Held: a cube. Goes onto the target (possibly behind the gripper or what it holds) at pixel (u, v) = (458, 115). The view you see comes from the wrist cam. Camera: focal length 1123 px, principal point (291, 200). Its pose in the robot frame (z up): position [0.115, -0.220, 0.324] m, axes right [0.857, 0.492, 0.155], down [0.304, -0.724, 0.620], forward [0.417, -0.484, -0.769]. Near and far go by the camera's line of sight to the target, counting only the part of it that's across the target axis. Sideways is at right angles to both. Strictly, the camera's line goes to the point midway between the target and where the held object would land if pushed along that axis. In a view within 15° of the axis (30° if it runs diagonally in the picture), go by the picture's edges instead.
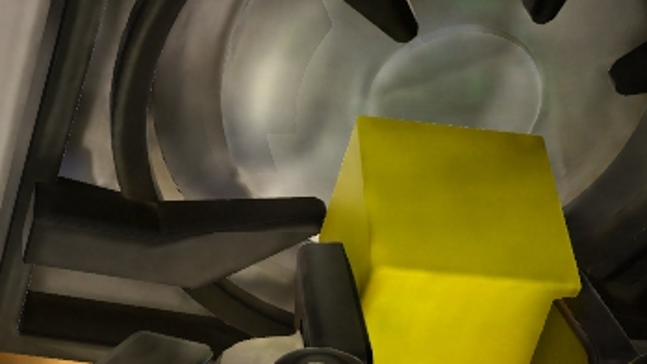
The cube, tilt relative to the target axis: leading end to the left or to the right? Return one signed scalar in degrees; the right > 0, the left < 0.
10
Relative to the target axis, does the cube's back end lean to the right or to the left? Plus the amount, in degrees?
left, 10°
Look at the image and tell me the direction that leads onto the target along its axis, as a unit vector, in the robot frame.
[0.00, 0.00, -1.00]
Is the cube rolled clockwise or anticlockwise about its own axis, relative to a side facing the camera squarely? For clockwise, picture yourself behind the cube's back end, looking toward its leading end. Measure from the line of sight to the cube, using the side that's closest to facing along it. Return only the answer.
clockwise
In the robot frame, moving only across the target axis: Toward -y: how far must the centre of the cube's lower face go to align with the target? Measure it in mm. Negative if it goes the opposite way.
-6.5
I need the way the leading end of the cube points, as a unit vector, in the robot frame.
[0.02, 0.20, -0.98]
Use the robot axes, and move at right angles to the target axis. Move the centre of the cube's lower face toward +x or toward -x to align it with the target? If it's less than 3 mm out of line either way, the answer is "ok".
+x
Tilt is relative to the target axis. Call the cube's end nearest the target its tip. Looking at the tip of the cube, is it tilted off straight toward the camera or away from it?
Toward
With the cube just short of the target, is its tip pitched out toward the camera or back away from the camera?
Out toward the camera
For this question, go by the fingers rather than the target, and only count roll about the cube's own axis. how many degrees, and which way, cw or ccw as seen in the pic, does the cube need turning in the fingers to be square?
7° ccw
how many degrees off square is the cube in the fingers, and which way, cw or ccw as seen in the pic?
7° cw
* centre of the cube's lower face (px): (425, 188)
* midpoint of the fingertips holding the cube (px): (429, 293)
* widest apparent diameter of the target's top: 175 px
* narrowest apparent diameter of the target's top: 135 px
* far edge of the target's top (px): (483, 175)
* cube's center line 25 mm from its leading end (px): (445, 316)
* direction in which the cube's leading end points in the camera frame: [-0.03, -0.75, 0.66]
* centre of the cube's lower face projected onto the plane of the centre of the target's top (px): (402, 130)
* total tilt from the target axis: 12°
